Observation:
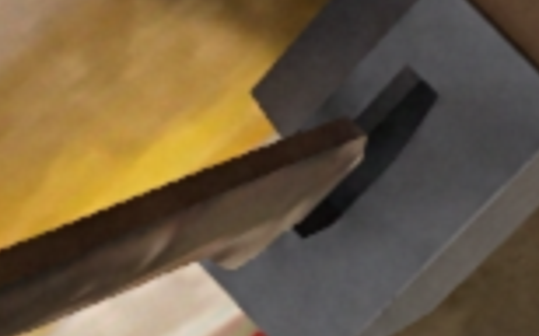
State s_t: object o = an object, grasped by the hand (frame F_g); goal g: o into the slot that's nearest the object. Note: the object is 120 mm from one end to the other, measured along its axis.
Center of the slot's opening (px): (357, 157)
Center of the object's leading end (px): (329, 176)
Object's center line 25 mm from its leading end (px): (213, 226)
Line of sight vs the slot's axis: 23°
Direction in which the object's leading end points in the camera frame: [0.53, -0.22, 0.82]
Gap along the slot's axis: 1.2 mm
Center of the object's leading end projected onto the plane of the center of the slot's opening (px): (333, 174)
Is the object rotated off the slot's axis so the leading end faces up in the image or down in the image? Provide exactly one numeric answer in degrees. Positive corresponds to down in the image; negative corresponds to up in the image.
0
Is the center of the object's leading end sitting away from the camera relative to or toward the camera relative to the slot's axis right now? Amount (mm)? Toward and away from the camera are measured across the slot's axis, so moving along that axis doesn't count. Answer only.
2.8 mm away
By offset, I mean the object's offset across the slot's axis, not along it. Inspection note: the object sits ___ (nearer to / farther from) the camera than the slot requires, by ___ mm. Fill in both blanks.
Farther from, 2.8 mm
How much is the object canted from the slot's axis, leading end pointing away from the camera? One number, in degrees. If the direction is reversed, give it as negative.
0
